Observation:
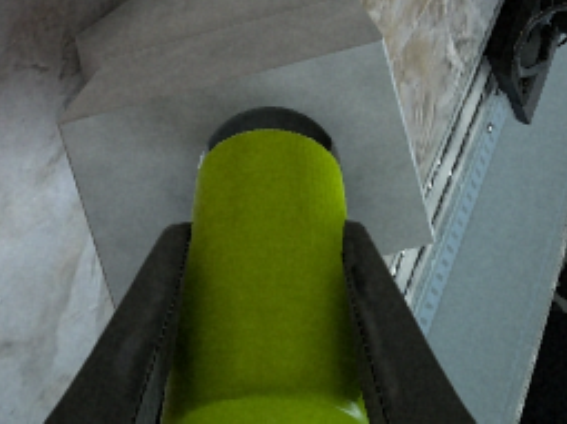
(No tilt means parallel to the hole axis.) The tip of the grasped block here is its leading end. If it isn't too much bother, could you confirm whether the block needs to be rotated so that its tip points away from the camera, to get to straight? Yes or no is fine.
Yes
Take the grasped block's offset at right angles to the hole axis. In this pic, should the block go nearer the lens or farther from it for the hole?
Farther
